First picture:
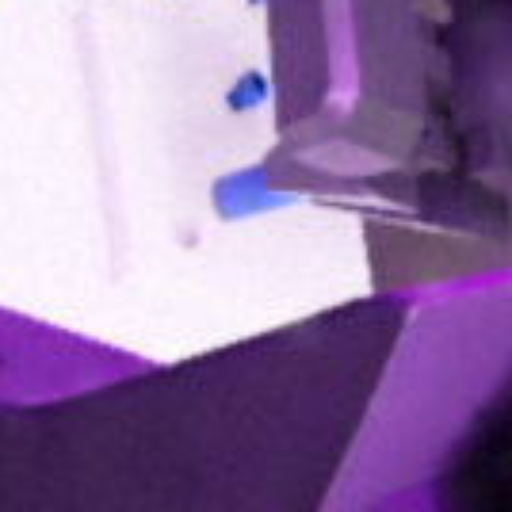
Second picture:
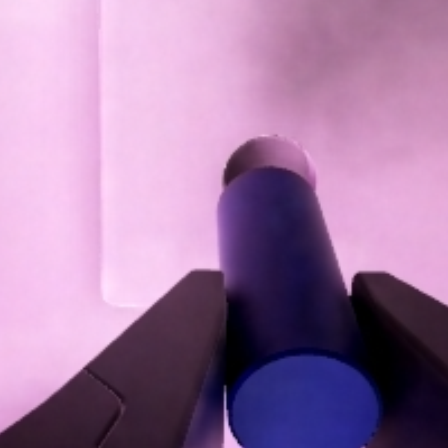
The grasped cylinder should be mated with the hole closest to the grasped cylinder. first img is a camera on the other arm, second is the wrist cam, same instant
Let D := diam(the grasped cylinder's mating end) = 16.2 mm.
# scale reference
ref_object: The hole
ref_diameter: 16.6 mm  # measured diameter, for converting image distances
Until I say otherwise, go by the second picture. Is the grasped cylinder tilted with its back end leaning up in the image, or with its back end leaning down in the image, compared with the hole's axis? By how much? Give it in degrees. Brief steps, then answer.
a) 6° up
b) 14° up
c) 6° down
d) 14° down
Leading end at [267, 213]
30 mm back along its center line: [284, 317]
If it were straight, that would be at [281, 263]
The difference has a component of 56.4 px down in the image
At about 7.85 px/mm, that's 56.4 / 7.85 = 7.2 mm
Its back end leans asin(7.2 / 30) = 14° that way, so its leading end points up in the image
=> d
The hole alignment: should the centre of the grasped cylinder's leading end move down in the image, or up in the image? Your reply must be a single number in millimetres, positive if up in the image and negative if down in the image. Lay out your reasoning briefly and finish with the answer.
Leading end at [267, 213], hole at [269, 181]
Gap along the axis ≈ 22.5 mm
Pushed straight in, it lands at [260, 187]
Its miss has a component of 6.2 px down in the image
Scale that way ≈ 5.45 px/mm
Offset = 6.2 / 5.45 = 1.1 mm
=> 1.1
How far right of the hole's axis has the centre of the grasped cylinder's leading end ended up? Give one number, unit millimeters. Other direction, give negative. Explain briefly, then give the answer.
Leading end at [267, 213], hole at [269, 181]
Gap along the axis ≈ 22.5 mm
Pushed straight in, it lands at [260, 187]
Its miss has a component of 9.0 px left
Scale that way ≈ 5.55 px/mm
Offset = 9.0 / 5.55 = 1.6 mm
=> -1.6
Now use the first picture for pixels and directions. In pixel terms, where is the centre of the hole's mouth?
[184, 225]
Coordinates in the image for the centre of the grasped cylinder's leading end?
[224, 199]
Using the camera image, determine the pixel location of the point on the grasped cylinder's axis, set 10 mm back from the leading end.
[244, 193]
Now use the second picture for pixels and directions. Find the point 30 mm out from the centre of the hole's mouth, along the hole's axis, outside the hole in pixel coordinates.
[281, 216]
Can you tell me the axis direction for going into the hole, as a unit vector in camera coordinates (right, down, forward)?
[0.05, -0.19, 0.98]
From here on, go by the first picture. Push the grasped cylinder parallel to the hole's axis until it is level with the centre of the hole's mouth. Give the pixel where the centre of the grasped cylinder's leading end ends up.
[182, 227]
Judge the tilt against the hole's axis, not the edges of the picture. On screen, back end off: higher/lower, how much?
Lower, 12°
